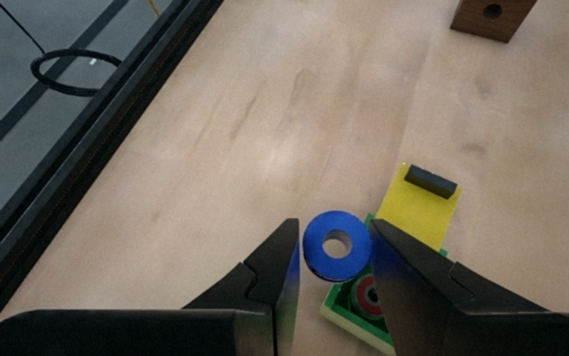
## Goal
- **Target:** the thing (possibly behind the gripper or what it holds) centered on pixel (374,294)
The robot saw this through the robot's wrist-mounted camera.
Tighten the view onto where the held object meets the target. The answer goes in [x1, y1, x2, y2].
[220, 146, 430, 356]
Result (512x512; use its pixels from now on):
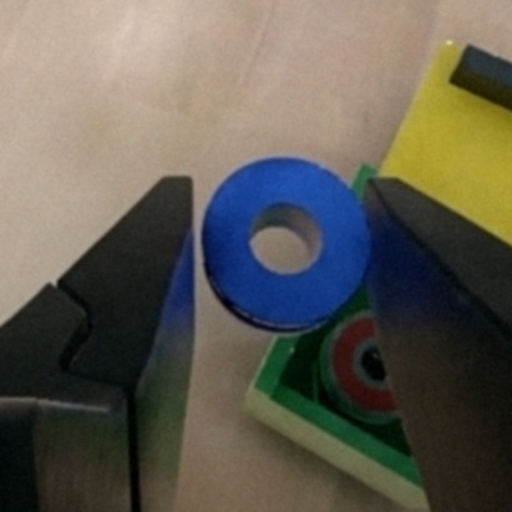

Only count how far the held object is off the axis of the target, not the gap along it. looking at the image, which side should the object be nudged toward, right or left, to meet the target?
right

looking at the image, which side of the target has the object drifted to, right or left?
left

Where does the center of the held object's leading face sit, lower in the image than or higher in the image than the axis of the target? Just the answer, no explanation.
higher

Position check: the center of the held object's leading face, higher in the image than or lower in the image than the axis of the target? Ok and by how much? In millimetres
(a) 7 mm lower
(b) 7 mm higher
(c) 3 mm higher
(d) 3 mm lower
b

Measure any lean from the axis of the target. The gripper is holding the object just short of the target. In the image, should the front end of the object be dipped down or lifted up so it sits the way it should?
down

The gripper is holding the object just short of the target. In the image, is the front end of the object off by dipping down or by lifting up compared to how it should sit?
up

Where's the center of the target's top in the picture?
[378, 363]

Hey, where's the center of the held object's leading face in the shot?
[277, 258]

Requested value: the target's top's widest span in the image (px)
118 px

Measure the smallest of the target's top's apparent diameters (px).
103 px

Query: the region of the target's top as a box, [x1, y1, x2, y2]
[323, 308, 432, 420]

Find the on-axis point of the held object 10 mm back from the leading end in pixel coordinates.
[283, 244]

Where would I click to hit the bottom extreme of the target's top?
[384, 421]

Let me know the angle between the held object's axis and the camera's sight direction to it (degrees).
10.9°

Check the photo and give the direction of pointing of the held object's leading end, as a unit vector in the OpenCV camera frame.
[0.06, 0.38, 0.92]

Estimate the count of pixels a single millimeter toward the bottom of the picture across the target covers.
6.0

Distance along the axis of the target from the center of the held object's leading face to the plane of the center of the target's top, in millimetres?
Unclear when looking along the axis: probably 36 to 53 mm. A look from the side would settle it.

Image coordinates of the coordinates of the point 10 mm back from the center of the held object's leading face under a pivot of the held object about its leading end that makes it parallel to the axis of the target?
[285, 237]

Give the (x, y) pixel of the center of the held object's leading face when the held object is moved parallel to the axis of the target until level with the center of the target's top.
[253, 322]
